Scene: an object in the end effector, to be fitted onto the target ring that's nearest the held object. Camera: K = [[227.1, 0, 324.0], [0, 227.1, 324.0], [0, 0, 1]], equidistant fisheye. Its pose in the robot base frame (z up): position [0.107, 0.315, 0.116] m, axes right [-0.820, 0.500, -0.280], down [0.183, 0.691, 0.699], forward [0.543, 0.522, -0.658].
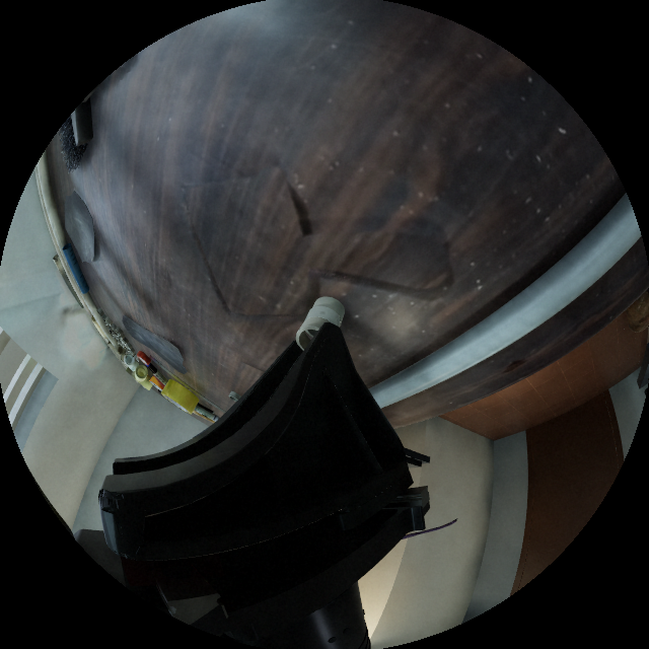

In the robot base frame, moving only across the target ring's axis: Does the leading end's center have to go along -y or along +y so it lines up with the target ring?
+y
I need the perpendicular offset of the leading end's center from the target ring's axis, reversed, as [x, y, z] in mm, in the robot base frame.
[1.7, 1.3, 0.0]
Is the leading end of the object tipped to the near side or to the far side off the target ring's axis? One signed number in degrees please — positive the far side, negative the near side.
13
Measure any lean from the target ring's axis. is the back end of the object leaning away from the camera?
no
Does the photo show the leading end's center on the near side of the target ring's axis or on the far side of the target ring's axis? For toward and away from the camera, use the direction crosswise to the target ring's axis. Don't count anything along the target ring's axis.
Near side
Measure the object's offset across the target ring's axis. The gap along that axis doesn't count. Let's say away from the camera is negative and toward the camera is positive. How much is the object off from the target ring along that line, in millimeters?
+2.1 mm
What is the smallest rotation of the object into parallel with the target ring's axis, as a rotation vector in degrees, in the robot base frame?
[-11, 7, 0]
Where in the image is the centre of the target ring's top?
(319, 329)
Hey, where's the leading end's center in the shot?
(318, 332)
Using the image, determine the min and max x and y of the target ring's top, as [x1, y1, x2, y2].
[303, 316, 336, 341]
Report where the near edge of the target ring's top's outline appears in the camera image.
(324, 318)
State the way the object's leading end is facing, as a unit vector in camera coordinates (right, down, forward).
[0.27, -0.52, 0.81]
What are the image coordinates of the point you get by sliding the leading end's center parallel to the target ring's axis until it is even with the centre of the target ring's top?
(320, 327)
